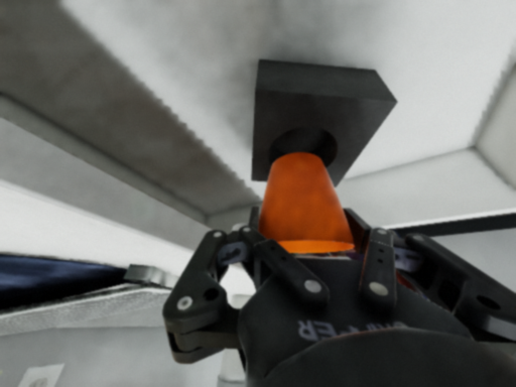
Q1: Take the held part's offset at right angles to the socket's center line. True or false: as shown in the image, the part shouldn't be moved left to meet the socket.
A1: True
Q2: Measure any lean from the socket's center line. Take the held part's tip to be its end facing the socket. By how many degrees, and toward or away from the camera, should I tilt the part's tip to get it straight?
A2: 10 degrees, away from the camera.
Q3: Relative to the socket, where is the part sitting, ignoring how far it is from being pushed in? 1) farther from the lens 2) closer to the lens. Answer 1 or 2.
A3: 2
